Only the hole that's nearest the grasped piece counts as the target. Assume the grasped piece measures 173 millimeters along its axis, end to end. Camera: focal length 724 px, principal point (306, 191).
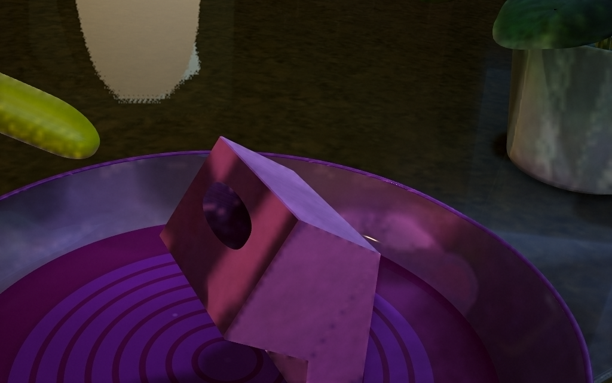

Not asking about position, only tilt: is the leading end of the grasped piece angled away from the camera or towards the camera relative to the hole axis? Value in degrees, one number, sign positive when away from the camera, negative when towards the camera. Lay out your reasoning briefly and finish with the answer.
If it were straight, the grasped piece would be seen about 67° from end-on
It's seen about 66° from end-on
Its back end leans 67 - 66 = 1° towards the camera, so its leading end points away from the camera
Final answer: 1
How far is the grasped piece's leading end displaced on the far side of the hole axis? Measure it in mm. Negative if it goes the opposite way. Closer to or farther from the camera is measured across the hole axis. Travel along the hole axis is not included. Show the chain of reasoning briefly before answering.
Leading end at (95, 141), hole at (226, 214)
Gap along the axis ≈ 35.5 mm
Pushed straight in, it lands at (219, 192)
Its miss has a component of 14.2 px away from the camera
Scale that way ≈ 2.23 px/mm
Offset = 14.2 / 2.23 = 6.4 mm
Final answer: 6.4
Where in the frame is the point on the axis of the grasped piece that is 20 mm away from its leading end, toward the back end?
(9, 105)
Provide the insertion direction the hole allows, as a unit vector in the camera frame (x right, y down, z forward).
[0.70, 0.32, 0.63]
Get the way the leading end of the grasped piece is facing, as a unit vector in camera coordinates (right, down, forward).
[0.70, 0.32, 0.64]
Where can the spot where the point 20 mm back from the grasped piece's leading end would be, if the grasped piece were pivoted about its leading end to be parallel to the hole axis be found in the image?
(9, 105)
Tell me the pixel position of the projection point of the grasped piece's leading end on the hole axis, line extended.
(99, 164)
